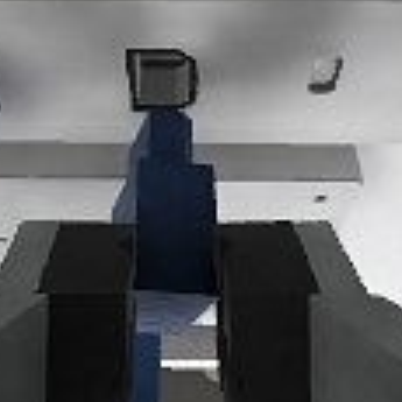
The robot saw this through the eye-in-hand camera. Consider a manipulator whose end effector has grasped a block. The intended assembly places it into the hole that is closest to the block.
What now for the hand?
Turn the block 15° counterclockwise, as seen from its tail end. Then push it straight in.
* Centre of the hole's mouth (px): (163, 82)
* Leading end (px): (160, 133)
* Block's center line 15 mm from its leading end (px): (159, 233)
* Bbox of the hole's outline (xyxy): [134, 53, 190, 107]
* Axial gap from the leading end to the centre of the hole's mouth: 9.7 mm
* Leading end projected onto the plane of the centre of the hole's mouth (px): (161, 81)
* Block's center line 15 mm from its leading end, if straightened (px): (158, 233)
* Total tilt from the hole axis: 1°
